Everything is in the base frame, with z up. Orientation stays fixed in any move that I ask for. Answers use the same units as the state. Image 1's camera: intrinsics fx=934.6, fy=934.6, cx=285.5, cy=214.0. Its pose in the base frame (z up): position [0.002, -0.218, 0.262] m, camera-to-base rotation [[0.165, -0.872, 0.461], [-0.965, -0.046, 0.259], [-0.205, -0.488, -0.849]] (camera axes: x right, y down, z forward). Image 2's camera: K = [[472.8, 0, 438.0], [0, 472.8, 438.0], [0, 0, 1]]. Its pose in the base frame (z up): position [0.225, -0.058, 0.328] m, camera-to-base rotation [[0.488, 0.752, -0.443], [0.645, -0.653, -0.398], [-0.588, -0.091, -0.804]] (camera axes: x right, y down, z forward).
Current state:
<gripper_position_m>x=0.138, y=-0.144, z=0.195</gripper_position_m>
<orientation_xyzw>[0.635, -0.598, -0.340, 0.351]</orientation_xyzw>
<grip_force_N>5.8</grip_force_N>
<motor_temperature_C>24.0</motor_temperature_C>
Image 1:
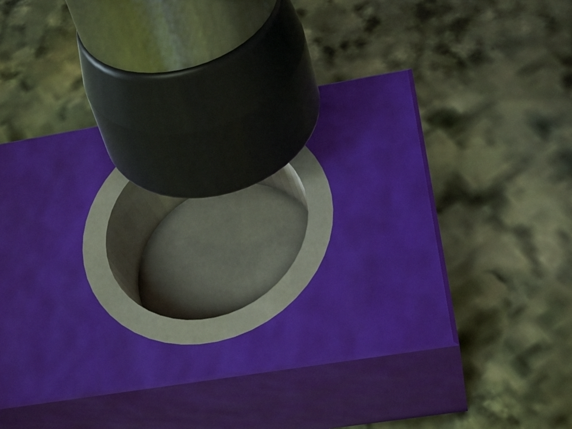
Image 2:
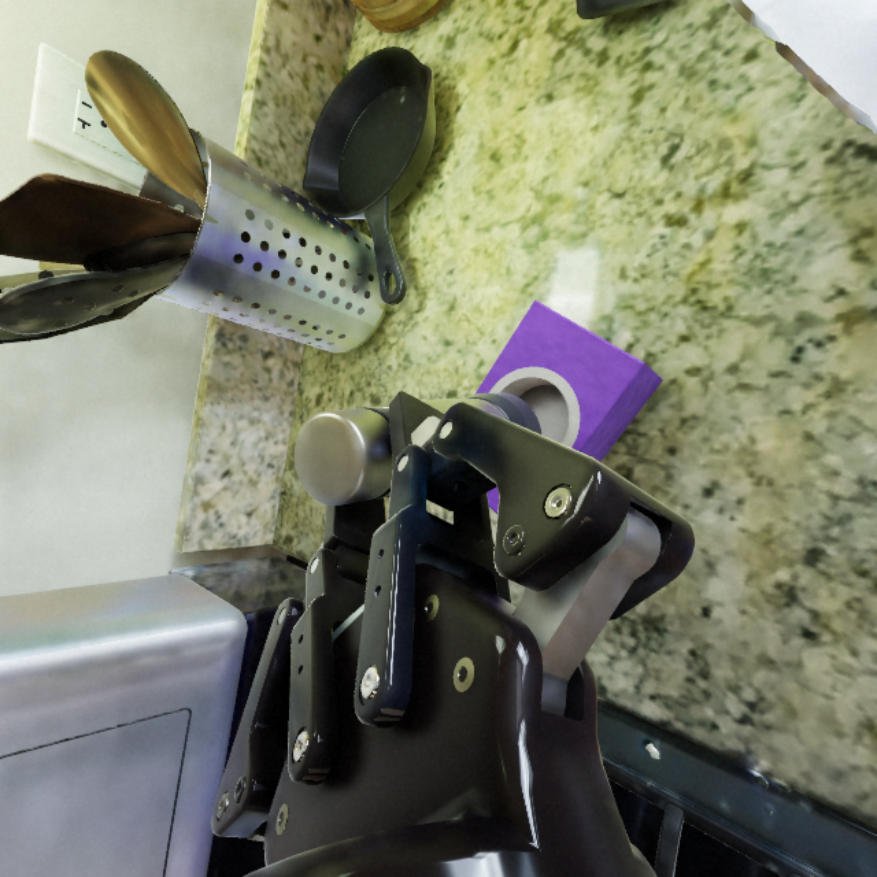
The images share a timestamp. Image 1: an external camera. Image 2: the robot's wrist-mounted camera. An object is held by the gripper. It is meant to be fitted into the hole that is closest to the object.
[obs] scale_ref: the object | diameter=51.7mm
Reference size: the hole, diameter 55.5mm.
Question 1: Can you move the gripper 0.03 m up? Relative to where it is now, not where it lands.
x=0.000, y=0.000, z=0.030
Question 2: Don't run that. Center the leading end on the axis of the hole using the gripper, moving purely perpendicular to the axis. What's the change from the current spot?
x=-0.010, y=0.010, z=0.000
